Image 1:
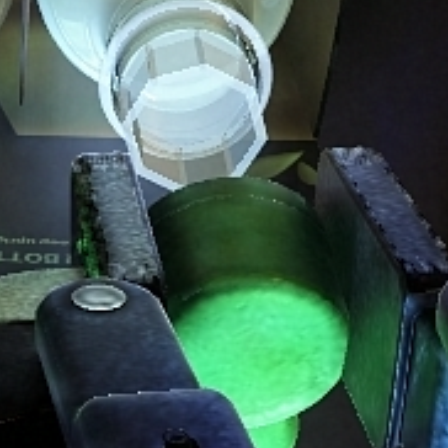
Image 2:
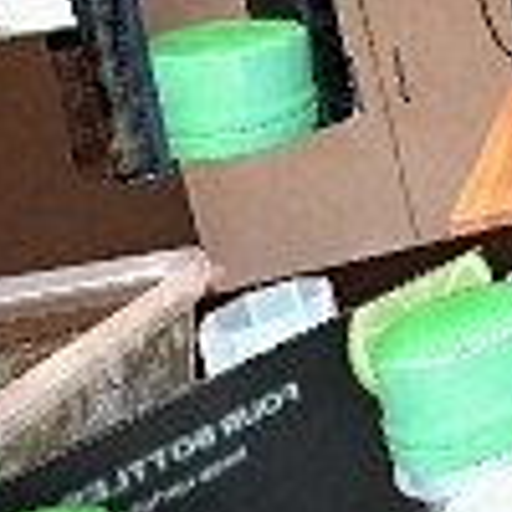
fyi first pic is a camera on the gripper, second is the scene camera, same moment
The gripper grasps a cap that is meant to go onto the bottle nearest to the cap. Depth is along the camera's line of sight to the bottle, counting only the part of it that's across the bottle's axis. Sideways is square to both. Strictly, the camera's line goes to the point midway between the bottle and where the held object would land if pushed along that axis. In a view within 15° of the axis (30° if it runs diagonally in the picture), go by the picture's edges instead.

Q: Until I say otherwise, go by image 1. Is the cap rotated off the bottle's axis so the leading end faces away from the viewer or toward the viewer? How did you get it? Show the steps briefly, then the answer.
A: If it were straight, the cap would be seen about 31° from end-on
It's seen about 41° from end-on
Its tail end leans 41 - 31 = 10° away from the viewer, so its leading end points toward the viewer
So: toward

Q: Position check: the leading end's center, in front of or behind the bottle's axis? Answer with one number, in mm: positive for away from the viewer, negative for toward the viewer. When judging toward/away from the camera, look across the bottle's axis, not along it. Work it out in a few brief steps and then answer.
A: Image 1: leading end at (223, 259), bottle at (194, 131)
Image 2: leading end at (232, 131), bottle at (265, 305)
Let g be the gap along the axis, d the offset away from image 1's camera, and s the offset to the right in image 1
s ≈ 0.7 mm
In image 1 it looks 16.1 mm out along the axis: 0.44 g + 0.9 d = 16.1
In image 2 it looks 30.5 mm out along the axis: 0.95 g - 0.27 d + 0.16 s = 30.5
Solving: g = 32.5 mm, d = 2.0 mm
So: 2.0

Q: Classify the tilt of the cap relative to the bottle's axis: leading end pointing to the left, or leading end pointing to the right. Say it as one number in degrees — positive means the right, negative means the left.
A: -1
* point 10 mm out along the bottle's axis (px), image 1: (199, 163)
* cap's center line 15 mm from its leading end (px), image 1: (241, 343)
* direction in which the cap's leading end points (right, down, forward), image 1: [-0.02, -0.64, 0.77]
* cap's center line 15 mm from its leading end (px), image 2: (223, 49)
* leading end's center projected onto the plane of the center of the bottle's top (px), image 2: (276, 303)
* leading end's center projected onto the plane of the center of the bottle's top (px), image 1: (201, 143)
